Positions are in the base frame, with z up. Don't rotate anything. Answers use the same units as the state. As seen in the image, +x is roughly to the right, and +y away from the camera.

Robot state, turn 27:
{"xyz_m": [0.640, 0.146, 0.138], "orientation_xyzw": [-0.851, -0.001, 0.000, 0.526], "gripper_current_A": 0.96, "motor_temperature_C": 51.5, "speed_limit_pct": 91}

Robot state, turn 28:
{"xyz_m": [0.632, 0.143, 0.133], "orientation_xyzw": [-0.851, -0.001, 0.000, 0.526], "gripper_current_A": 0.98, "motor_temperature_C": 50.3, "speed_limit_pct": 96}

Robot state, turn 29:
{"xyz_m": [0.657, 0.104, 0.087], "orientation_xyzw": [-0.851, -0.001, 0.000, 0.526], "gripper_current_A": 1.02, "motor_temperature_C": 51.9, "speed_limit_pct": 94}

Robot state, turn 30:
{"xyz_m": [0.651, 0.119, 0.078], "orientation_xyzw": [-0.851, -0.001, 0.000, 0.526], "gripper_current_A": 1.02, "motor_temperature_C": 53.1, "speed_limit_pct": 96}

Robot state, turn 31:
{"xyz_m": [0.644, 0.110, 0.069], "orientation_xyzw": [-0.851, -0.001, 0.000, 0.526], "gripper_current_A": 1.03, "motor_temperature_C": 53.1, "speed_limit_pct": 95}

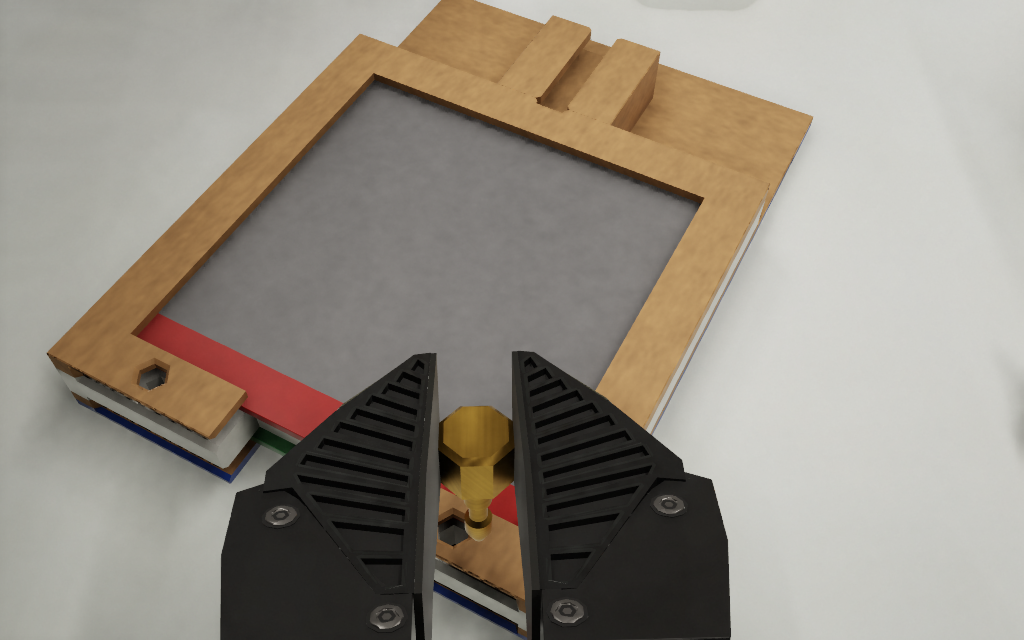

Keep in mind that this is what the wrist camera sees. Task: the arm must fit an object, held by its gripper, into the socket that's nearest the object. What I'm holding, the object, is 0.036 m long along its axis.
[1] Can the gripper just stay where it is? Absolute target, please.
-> [0.644, 0.110, 0.069]
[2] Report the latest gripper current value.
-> 1.03 A
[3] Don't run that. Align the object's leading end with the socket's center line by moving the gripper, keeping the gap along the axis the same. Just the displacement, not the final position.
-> [-0.006, 0.006, 0.000]
